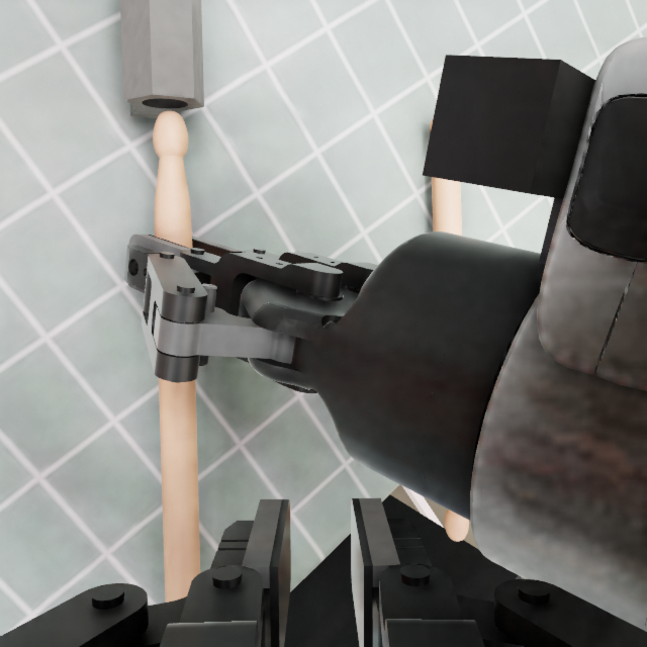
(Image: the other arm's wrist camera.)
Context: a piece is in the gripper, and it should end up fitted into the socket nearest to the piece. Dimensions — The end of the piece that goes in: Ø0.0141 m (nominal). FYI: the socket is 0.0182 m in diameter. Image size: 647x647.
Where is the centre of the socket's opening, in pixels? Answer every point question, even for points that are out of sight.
(165, 103)
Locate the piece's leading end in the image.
(169, 111)
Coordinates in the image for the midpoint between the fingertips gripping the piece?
(166, 262)
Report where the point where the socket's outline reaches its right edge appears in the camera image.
(188, 104)
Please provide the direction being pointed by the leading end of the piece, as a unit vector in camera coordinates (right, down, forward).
[0.00, -0.99, -0.11]
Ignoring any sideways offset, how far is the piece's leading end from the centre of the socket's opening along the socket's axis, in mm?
3.5 mm
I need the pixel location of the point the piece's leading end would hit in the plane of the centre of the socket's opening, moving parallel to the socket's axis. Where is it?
(169, 102)
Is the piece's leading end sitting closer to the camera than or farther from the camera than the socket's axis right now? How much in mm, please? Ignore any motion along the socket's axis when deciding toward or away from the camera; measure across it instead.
2.5 mm closer
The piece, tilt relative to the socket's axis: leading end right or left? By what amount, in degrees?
0.3 deg right
